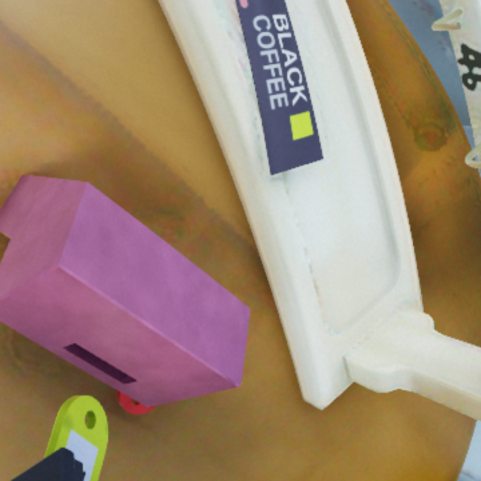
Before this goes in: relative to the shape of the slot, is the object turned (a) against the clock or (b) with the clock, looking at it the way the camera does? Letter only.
b
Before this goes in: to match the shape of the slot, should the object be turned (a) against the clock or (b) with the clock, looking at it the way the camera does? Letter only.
a
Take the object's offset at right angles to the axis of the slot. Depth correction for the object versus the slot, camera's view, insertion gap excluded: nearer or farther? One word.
nearer
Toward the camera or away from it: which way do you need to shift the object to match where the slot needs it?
Toward
